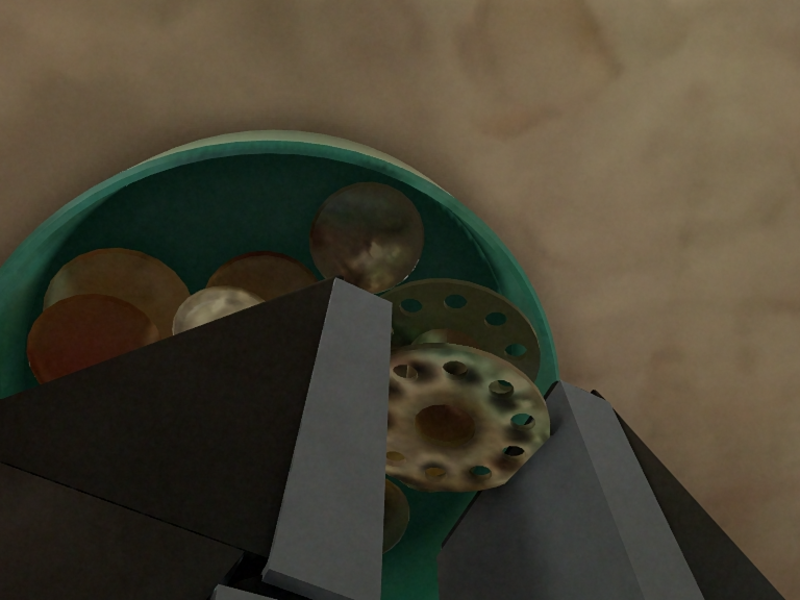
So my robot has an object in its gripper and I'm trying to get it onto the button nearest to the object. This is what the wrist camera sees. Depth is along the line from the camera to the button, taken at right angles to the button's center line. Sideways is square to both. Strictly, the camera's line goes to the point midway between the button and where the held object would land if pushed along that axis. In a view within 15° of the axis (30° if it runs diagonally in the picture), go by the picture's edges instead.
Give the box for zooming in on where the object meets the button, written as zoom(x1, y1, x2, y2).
zoom(210, 140, 590, 520)
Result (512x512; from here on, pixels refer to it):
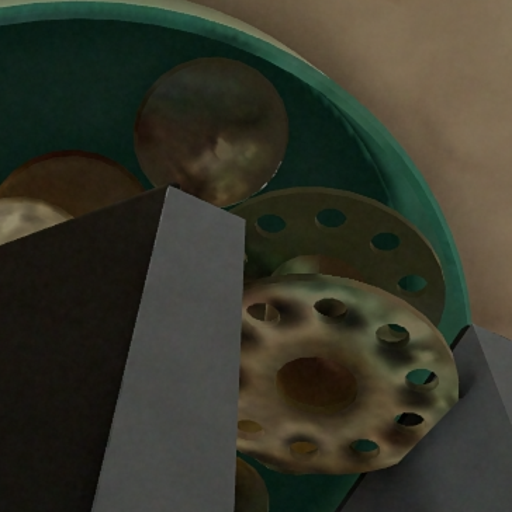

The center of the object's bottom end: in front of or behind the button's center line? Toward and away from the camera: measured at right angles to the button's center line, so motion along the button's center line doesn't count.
behind

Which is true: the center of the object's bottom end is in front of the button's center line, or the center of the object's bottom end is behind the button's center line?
behind

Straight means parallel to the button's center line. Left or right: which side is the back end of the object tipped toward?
Left

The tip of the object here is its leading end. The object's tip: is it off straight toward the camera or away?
Toward, by 9°.

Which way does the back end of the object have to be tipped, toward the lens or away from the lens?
Toward the lens

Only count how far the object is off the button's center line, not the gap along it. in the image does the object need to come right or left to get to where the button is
left

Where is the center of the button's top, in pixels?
[213, 137]

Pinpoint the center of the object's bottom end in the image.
[318, 287]

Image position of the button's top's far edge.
[246, 203]

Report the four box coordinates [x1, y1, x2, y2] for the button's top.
[134, 58, 290, 211]

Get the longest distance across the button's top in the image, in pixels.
156 px

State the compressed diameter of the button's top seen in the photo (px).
150 px

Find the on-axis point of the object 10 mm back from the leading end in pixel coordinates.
[310, 376]

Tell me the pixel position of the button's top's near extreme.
[176, 67]

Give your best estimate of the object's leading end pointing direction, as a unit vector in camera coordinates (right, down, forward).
[0.11, -0.60, 0.79]

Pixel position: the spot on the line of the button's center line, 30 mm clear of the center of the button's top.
[255, 229]

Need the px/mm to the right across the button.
8.8

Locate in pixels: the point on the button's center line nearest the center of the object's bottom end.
[262, 245]

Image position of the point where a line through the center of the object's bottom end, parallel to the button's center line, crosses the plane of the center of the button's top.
[253, 169]

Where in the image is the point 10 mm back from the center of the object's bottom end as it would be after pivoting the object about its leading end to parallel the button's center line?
[349, 343]
